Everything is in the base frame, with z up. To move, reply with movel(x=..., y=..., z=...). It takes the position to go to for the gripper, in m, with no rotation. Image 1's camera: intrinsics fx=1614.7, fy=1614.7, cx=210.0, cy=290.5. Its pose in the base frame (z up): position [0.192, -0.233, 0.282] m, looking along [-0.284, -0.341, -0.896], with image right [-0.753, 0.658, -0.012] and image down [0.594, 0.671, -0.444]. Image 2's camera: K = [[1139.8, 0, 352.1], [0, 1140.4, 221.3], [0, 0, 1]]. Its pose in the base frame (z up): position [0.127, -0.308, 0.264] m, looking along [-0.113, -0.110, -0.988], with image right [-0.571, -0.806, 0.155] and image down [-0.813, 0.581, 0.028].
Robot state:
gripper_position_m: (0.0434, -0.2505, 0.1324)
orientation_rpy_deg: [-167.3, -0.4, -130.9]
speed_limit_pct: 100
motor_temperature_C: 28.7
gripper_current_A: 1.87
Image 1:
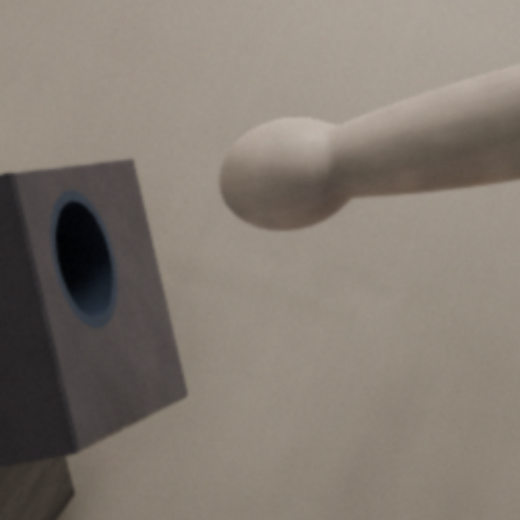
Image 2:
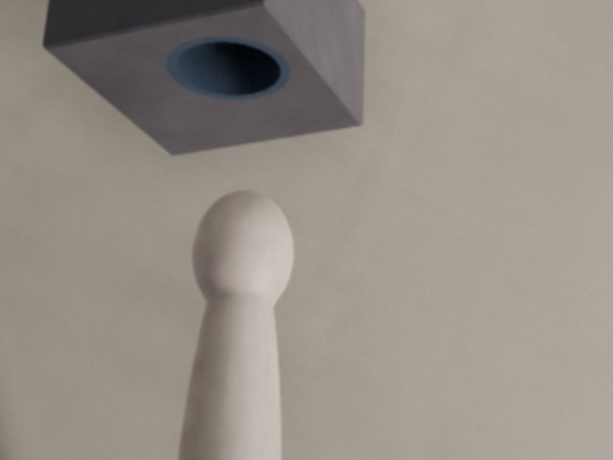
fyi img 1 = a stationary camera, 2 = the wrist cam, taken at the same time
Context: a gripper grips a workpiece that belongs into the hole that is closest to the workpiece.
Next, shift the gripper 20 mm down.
movel(x=0.0434, y=-0.2505, z=0.1124)
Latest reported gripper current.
1.87 A
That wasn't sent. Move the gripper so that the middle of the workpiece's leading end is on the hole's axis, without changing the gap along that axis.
movel(x=0.0449, y=-0.2466, z=0.1293)
